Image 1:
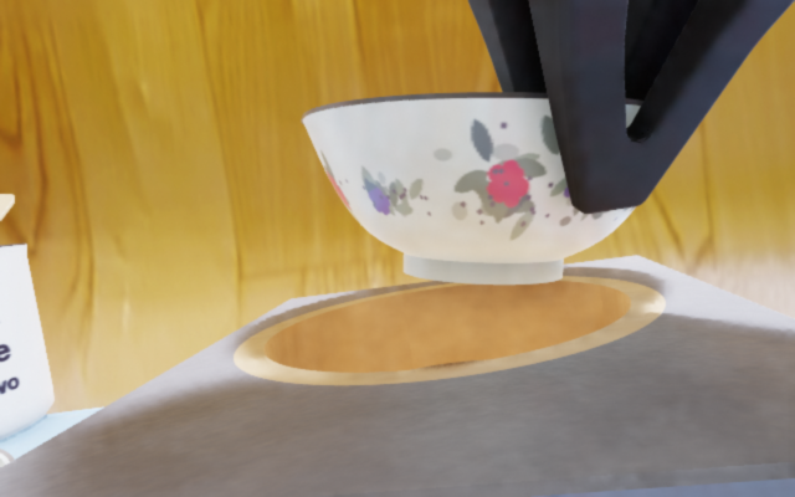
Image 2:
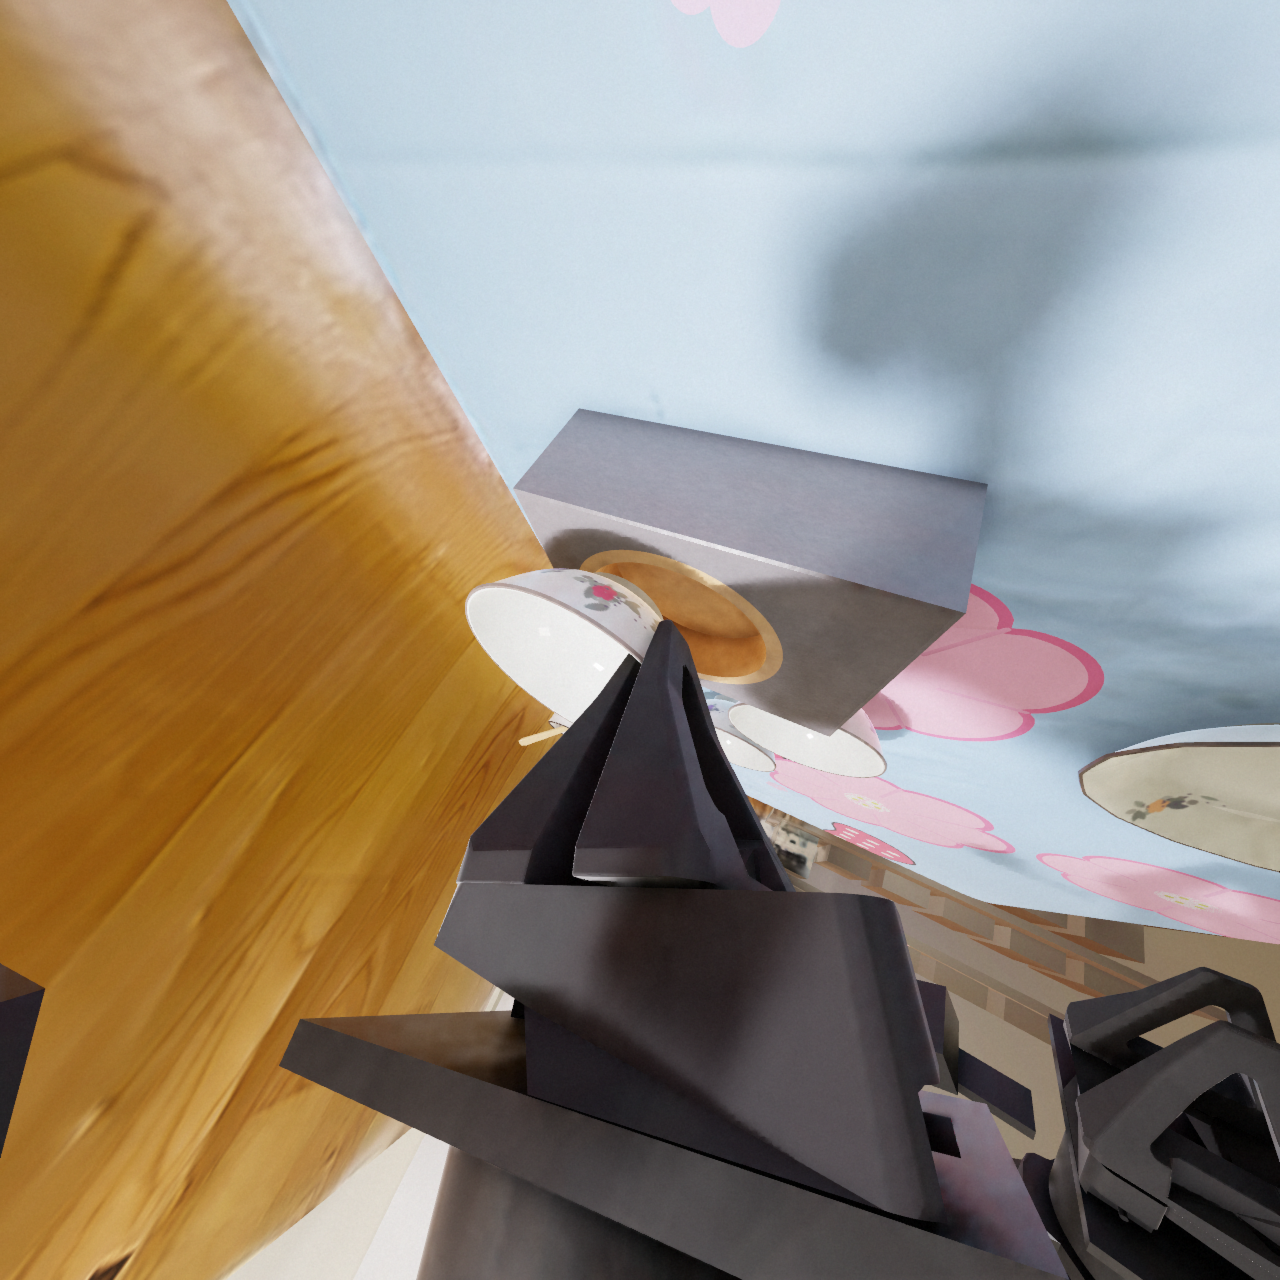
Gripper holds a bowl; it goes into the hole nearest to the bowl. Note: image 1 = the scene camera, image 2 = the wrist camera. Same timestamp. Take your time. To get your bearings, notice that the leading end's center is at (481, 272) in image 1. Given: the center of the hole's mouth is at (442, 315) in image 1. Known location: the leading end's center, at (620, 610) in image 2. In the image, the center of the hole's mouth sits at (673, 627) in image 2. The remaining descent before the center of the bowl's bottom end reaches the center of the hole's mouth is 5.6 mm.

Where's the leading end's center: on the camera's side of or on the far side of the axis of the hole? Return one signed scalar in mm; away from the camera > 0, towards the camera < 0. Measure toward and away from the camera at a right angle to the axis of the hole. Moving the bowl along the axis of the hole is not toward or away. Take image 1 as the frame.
20
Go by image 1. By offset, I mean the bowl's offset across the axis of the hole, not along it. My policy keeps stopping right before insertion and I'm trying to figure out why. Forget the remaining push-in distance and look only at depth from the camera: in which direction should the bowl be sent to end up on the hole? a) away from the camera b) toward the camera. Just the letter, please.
b
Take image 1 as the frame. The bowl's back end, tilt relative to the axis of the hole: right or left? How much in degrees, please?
right, 9 deg
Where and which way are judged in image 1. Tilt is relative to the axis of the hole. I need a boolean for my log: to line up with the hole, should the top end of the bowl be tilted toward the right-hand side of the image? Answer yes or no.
no
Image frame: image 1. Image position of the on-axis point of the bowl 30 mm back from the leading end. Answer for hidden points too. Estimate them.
(485, 153)
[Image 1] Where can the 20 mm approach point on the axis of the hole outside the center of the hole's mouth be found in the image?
(429, 226)
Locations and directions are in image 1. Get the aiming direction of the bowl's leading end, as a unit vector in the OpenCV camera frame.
[-0.02, 1.00, 0.09]
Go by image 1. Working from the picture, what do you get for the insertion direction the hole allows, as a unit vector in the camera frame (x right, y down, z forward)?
[0.15, 0.99, 0.08]
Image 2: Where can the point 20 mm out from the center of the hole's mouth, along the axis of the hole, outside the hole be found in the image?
(652, 667)
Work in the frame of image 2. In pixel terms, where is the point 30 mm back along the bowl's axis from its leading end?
(581, 666)
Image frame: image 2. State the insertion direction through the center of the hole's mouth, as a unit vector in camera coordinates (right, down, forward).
[0.44, -0.82, 0.38]
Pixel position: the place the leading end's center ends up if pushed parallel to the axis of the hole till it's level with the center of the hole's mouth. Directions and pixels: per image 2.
(626, 599)
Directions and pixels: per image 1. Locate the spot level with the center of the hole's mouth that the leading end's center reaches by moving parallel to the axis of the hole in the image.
(484, 294)
